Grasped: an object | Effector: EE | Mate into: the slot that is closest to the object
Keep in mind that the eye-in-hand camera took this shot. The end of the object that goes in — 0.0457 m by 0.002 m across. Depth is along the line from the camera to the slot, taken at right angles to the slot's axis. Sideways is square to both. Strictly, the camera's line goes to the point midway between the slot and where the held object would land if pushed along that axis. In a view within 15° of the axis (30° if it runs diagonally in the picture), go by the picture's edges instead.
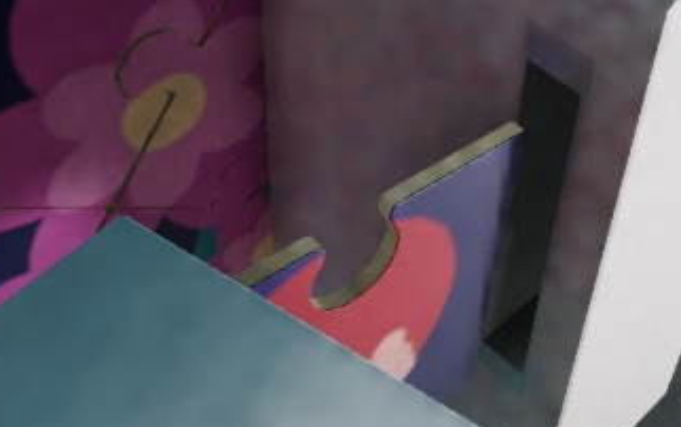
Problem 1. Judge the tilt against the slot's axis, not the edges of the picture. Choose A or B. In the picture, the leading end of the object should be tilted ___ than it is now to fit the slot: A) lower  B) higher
B
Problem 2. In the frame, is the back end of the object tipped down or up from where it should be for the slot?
up
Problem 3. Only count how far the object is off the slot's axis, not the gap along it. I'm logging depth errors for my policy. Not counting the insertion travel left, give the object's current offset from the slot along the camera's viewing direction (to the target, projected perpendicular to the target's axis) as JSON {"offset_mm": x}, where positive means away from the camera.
{"offset_mm": 3.6}
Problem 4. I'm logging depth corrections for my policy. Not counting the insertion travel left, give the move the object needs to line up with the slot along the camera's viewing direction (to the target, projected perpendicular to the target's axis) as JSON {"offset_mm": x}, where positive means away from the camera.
{"offset_mm": -3.6}
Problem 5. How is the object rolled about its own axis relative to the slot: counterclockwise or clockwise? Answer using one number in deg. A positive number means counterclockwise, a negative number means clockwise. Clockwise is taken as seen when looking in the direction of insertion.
-0.8
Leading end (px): (491, 263)
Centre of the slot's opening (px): (524, 236)
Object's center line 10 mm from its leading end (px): (427, 305)
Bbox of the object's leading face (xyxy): [462, 119, 528, 377]
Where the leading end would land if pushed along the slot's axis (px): (512, 246)
